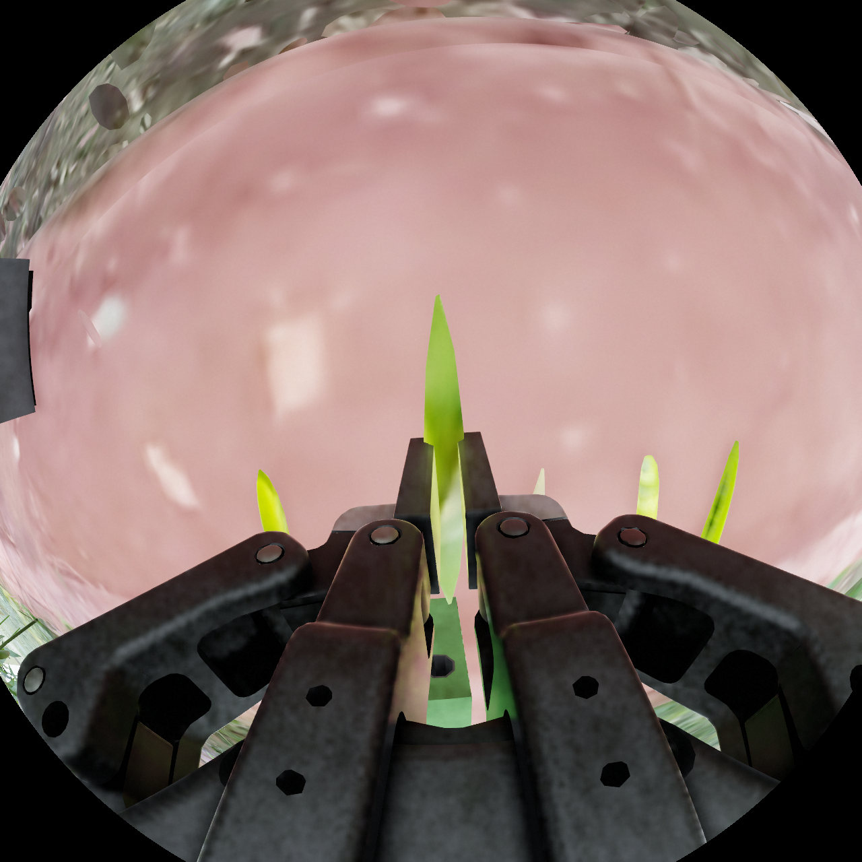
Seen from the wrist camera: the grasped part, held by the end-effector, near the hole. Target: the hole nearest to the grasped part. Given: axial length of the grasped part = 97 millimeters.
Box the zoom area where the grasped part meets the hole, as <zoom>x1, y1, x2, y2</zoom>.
<zoom>340, 480, 550, 690</zoom>
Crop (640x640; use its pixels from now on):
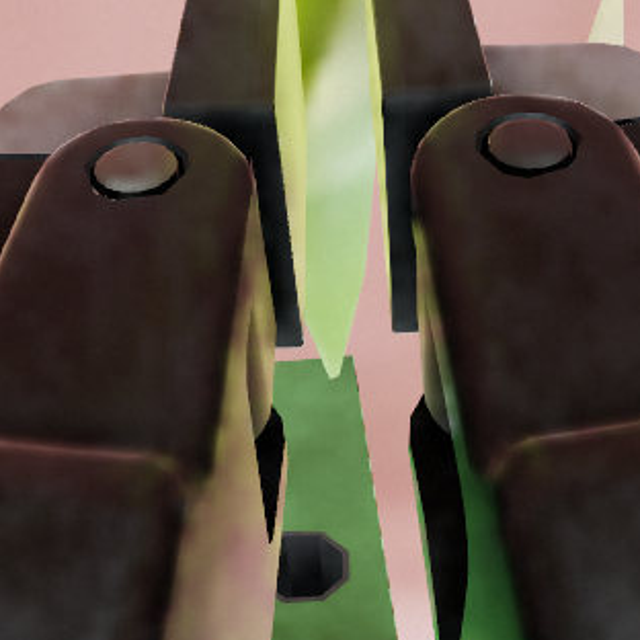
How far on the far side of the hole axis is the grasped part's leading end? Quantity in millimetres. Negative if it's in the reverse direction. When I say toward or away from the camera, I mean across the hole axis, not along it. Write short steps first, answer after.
Leading end at x=333, y=377, hole at x=300, y=565
Gap along the axis ≈ 35.5 mm
Pushed straight in, it lands at x=342, y=557
Its miss has a component of 5.9 px farther from the camera
Scale that way ≈ 5.64 px/mm
Offset = 5.9 / 5.64 = 1.0 mm
So: 1.0
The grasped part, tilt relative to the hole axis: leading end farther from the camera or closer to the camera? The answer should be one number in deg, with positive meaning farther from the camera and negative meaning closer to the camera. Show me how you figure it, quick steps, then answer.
If it were straight, the grasped part would be seen about 46° from end-on
It's seen about 45° from end-on
Its rear end leans 46 - 45 = 1° closer to the camera, so its leading end points farther from the camera
So: 1
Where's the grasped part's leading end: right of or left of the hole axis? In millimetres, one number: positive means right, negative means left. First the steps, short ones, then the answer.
Leading end at x=333, y=377, hole at x=300, y=565
Gap along the axis ≈ 35.5 mm
Pushed straight in, it lands at x=342, y=557
Its miss has a component of 42.2 px right
Scale that way ≈ 7.57 px/mm
Offset = 42.2 / 7.57 = 5.6 mm
So: 5.6
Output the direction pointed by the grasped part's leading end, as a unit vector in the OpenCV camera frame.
[0.05, 0.96, 0.28]
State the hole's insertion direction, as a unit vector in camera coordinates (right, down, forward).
[0.07, 0.97, 0.25]
